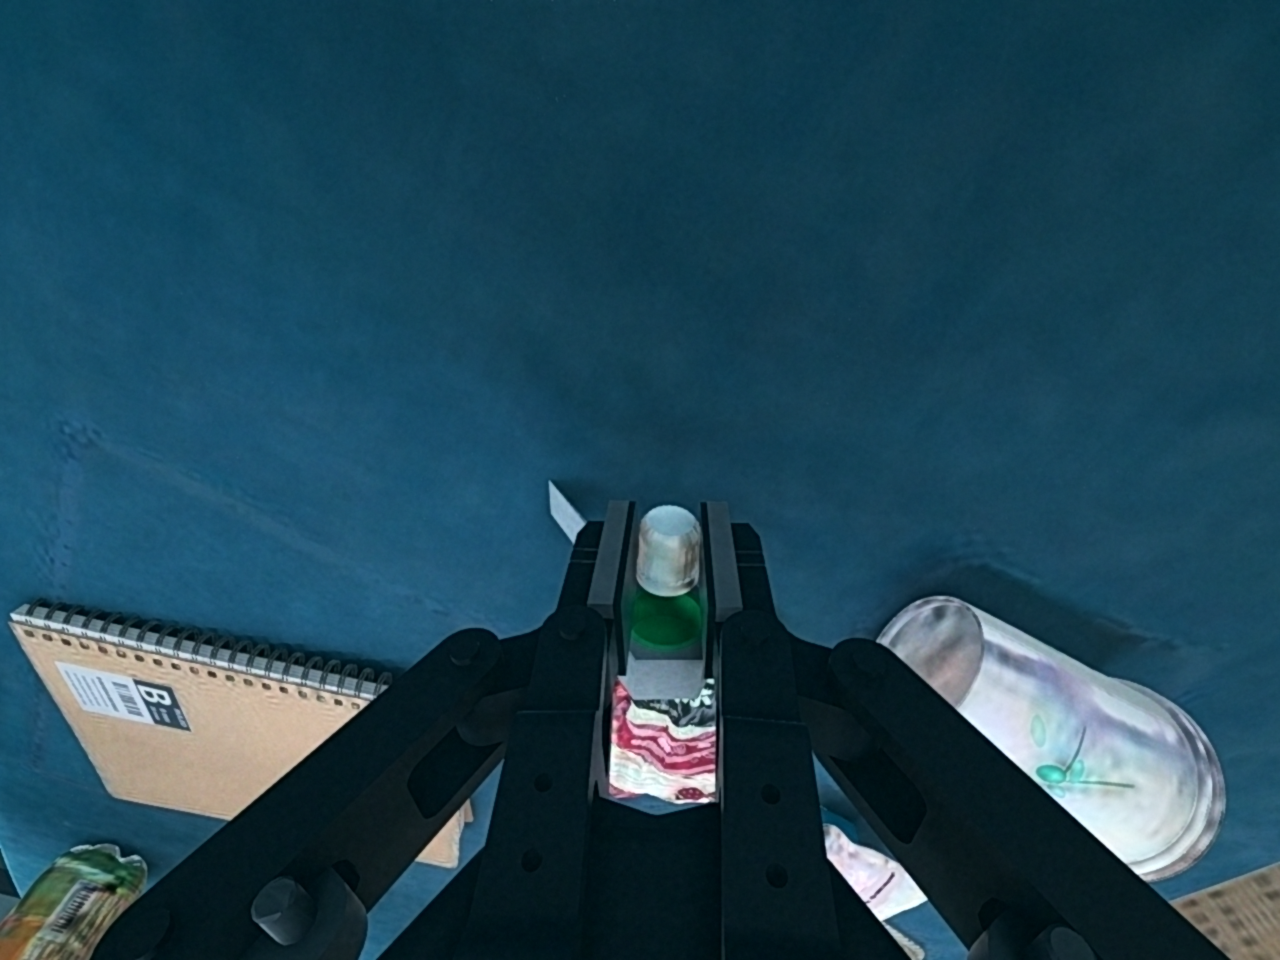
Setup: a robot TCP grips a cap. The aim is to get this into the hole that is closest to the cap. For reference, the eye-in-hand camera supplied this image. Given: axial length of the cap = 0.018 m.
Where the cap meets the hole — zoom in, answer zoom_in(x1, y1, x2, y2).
zoom_in(590, 500, 810, 720)
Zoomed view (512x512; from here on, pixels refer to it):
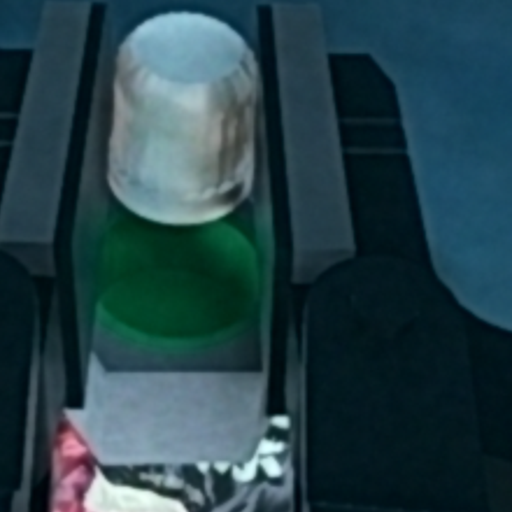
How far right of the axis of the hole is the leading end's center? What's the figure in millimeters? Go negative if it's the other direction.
0
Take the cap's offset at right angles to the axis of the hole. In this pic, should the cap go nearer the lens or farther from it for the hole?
Nearer
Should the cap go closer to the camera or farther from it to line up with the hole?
Closer
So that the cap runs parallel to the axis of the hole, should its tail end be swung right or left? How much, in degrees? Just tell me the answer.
Right, 1 deg
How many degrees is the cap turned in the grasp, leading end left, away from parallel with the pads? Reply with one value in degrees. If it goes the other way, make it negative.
3
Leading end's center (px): [180, 172]
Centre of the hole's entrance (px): [175, 269]
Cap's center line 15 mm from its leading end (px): [187, 67]
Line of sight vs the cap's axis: 46 deg
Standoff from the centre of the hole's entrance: 13 mm
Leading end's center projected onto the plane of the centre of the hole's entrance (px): [172, 256]
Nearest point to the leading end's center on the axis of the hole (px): [183, 186]
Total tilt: 2 deg
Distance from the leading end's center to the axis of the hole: 2 mm
